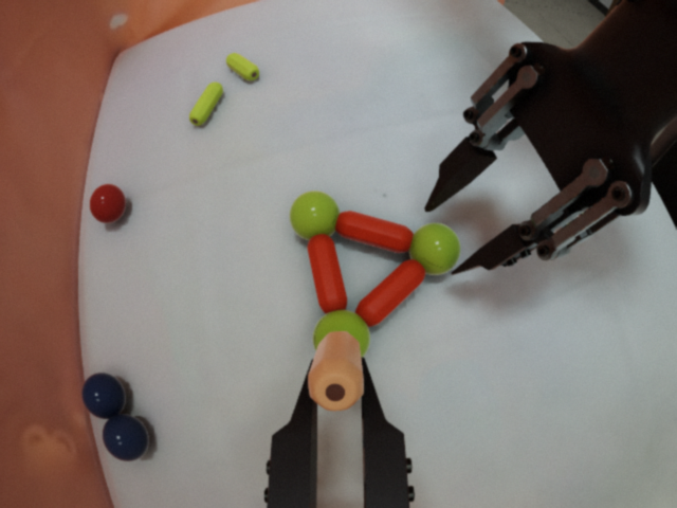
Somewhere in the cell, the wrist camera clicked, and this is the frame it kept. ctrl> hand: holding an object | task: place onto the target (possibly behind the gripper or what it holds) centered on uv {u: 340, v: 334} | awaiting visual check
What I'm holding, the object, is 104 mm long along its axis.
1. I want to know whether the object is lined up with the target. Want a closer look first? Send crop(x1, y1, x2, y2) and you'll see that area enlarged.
crop(300, 280, 410, 390)
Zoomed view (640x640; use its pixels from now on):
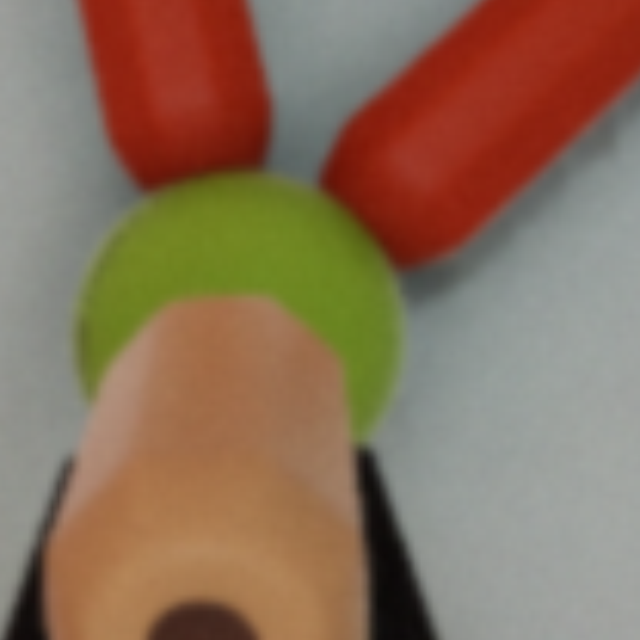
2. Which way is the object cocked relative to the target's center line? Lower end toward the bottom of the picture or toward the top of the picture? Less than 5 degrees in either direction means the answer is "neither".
up
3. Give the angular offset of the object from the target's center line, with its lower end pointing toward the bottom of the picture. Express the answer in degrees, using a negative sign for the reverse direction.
-21
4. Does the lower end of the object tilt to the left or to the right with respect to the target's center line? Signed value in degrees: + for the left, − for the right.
0
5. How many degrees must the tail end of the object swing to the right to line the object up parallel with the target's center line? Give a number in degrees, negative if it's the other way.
0
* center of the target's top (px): (234, 316)
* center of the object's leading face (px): (235, 308)
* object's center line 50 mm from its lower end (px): (217, 488)
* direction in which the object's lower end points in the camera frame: [0.03, 0.00, 1.00]
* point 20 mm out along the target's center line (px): (226, 289)
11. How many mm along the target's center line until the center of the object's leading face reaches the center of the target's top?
Unclear from nearly end-on: about 1 to 21 mm. A look from the side would help.
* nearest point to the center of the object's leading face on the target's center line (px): (231, 306)
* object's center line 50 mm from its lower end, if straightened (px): (213, 214)
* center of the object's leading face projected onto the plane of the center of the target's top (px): (238, 318)
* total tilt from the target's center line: 21 degrees
